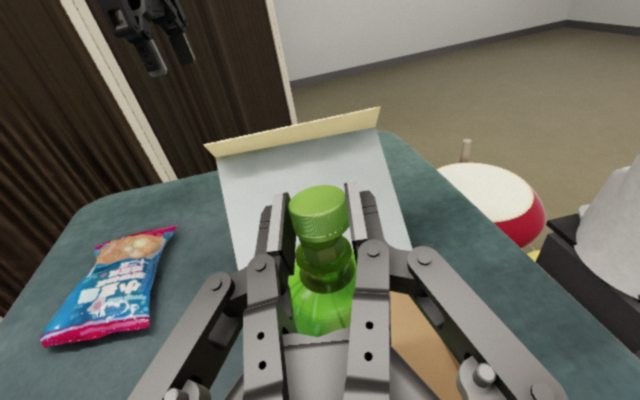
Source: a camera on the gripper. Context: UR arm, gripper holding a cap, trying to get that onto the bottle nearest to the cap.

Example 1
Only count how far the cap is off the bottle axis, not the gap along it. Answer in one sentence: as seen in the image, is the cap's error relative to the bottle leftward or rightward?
Its error is rightward.

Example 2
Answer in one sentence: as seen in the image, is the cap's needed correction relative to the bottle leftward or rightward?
Its needed correction is leftward.

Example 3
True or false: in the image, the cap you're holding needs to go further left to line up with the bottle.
True

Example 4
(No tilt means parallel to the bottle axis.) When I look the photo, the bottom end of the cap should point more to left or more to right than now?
left

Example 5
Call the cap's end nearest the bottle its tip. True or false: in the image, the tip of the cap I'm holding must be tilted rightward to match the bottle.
False

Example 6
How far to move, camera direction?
3.7 mm away from the camera.

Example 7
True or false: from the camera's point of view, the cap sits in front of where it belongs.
True

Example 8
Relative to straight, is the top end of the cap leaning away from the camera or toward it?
It leans 7 degrees away from the camera.

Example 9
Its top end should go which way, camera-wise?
Toward the camera.
